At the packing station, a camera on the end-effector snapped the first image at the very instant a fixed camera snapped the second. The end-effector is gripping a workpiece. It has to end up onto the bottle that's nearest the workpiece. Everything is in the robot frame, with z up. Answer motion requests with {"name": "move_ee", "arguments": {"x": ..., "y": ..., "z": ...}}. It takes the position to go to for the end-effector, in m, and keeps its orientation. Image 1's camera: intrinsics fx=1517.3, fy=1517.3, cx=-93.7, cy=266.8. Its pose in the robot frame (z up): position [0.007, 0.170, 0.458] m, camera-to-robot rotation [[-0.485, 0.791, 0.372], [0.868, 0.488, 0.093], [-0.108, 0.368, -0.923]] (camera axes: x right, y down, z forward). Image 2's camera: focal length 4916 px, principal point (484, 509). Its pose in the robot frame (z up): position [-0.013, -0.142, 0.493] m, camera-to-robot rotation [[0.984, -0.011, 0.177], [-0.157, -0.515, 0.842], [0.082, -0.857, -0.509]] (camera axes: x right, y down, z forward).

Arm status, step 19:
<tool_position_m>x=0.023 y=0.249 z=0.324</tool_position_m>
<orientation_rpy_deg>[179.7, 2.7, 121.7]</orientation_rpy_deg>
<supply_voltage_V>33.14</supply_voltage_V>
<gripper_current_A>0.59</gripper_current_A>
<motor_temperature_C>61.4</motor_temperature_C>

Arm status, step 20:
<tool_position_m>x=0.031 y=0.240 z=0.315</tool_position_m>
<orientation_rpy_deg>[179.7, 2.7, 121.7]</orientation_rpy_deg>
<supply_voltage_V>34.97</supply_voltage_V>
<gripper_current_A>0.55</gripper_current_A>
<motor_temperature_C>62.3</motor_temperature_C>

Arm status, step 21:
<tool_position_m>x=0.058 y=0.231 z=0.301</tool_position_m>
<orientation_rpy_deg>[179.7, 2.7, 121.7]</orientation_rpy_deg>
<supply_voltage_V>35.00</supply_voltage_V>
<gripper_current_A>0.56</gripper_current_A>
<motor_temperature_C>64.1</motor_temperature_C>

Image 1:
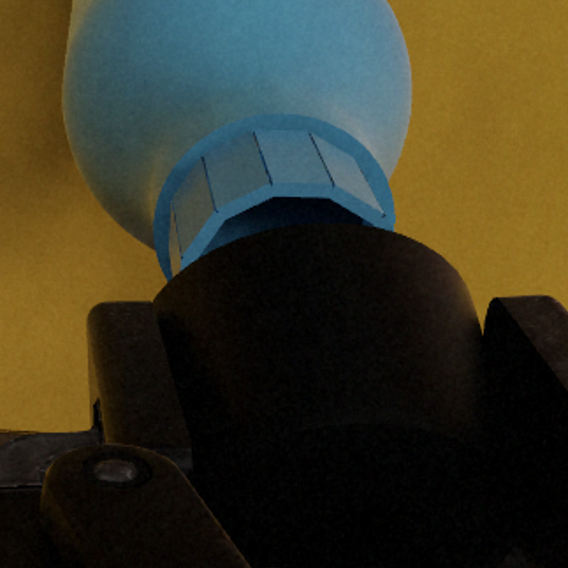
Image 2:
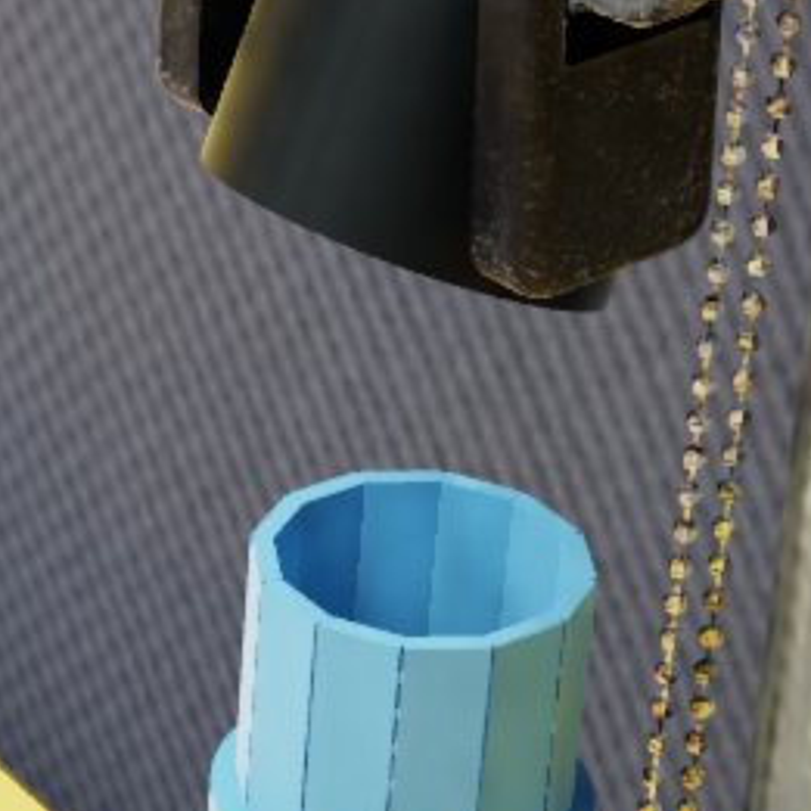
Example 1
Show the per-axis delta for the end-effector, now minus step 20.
x=0.027 y=-0.009 z=-0.014
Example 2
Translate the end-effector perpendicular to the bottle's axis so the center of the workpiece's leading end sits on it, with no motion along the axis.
{"name": "move_ee", "arguments": {"x": 0.064, "y": 0.239, "z": 0.301}}
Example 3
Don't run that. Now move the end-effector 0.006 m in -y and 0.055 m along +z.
{"name": "move_ee", "arguments": {"x": 0.058, "y": 0.225, "z": 0.356}}
